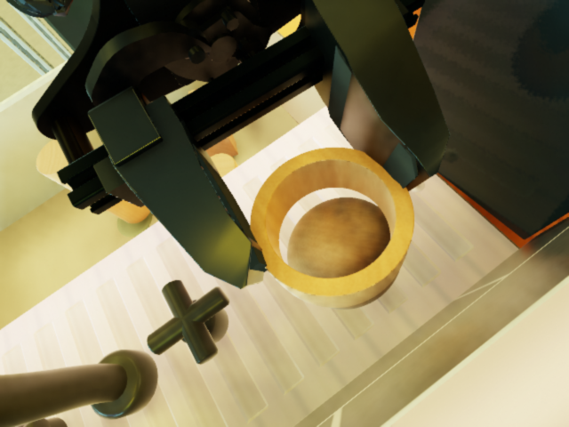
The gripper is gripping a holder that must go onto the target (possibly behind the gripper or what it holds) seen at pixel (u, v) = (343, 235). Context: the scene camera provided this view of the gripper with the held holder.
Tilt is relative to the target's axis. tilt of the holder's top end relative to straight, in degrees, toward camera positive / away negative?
-3°

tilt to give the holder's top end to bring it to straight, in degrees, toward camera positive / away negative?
+3°

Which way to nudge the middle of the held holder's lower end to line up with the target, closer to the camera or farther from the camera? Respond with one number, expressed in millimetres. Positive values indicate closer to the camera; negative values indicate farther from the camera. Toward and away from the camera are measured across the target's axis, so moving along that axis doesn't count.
-2.5

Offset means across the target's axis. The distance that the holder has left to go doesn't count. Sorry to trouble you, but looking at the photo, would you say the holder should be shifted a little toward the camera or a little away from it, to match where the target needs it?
away
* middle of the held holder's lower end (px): [332, 236]
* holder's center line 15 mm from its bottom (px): [327, 214]
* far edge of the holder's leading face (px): [327, 176]
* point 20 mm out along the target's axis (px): [342, 211]
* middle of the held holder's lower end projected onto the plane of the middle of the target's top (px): [333, 243]
